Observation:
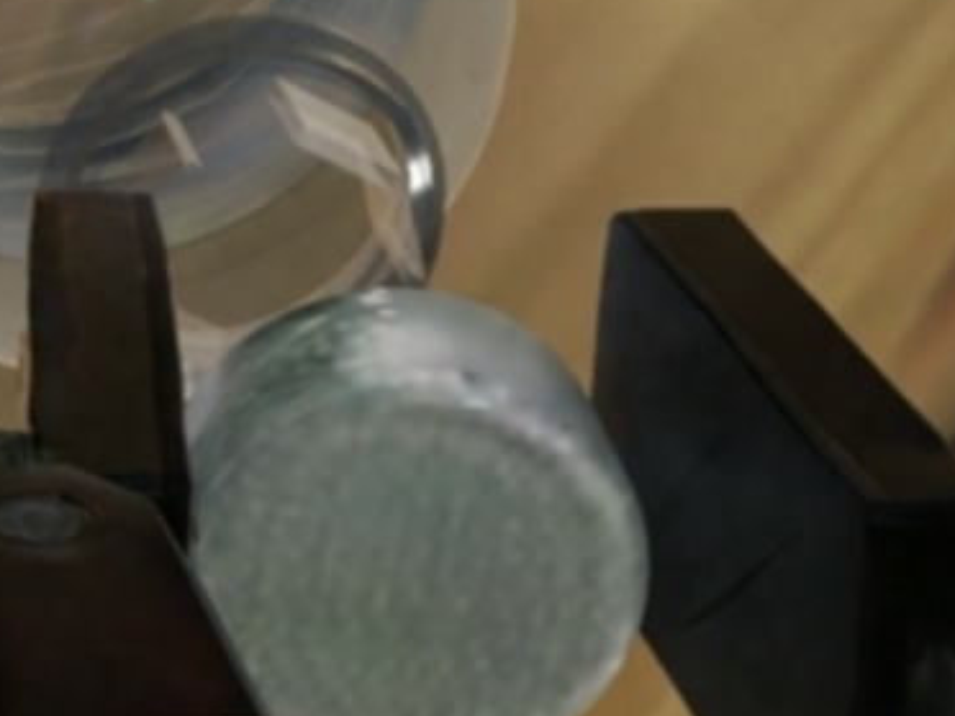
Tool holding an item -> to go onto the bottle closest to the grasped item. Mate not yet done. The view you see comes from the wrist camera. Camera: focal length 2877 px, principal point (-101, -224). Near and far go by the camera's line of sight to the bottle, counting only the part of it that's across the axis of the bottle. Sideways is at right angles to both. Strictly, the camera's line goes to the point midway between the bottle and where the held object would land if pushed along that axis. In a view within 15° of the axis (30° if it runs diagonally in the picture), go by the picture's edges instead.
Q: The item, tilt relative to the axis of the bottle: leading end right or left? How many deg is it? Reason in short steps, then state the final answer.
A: Leading end at (382, 488)
10 mm back along its center line: (416, 594)
If it were straight, that would be at (435, 590)
The difference has a component of 18.4 px left
At about 18.51 px/mm, that's 18.4 / 18.51 = 1.0 mm
Its back end leans asin(1.0 / 10) = 6° that way, so its leading end points right
Answer: Right, 6°
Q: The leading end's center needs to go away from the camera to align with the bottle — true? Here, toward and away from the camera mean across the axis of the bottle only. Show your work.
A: Leading end at (382, 488), bottle at (275, 269)
Gap along the axis ≈ 30.5 mm
Pushed straight on, it lands at (253, 236)
Its miss has a component of 39.3 px towards the camera
Scale that way ≈ 12.86 px/mm
Offset = 39.3 / 12.86 = 3.1 mm
Answer: Yes
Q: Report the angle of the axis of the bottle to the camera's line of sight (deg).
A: 32°
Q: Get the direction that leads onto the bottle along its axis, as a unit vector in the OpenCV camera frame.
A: [-0.13, -0.32, 0.94]
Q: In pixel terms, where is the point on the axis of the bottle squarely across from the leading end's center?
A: (407, 525)
